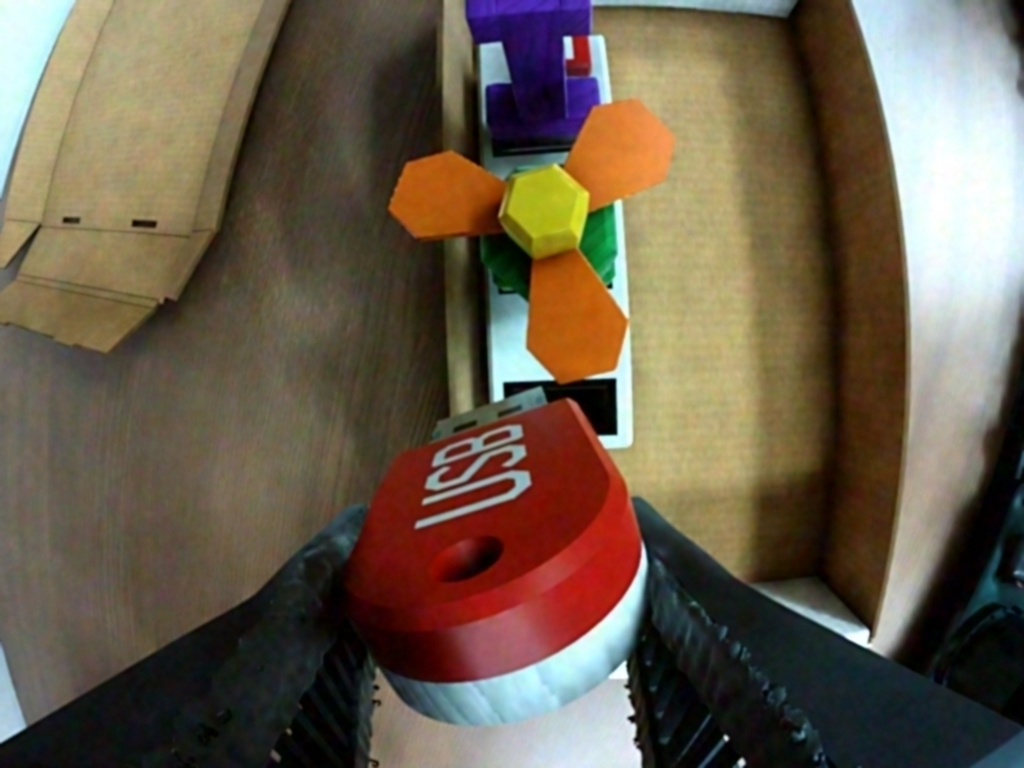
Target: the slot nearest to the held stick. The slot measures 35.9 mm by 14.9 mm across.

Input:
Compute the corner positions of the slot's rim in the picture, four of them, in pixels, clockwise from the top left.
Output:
(508, 386), (611, 382), (612, 430), (510, 433)
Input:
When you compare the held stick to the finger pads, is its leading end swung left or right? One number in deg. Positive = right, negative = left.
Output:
0
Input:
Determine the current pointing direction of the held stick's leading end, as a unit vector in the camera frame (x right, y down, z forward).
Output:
[-0.03, -0.21, 0.98]
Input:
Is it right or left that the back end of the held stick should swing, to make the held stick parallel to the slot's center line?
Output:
left
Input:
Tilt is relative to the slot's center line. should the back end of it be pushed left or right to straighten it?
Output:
left
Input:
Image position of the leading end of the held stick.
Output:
(495, 421)
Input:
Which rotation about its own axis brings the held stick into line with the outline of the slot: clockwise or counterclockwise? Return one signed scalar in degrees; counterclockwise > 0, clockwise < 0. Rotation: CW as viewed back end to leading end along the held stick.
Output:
-16
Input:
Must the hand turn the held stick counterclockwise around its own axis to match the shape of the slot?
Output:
no
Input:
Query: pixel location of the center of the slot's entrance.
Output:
(560, 408)
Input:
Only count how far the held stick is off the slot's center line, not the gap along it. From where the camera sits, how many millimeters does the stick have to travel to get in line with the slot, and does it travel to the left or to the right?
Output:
19.4 mm, to the right
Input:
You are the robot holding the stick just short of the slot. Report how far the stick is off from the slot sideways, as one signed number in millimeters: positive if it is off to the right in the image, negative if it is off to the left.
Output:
-19.4 mm
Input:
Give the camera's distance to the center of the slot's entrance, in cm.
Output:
19.4 cm
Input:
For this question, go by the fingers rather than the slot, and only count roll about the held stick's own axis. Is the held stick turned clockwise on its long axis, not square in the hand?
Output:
no
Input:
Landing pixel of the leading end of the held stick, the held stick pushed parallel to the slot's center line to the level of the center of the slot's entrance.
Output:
(509, 407)
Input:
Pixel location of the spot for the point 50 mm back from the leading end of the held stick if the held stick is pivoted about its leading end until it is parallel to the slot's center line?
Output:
(461, 456)
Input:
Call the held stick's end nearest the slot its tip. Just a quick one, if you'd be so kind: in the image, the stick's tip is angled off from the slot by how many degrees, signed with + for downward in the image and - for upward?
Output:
-7°
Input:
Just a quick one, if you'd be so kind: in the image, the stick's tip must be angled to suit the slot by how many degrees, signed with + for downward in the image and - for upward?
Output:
+7°
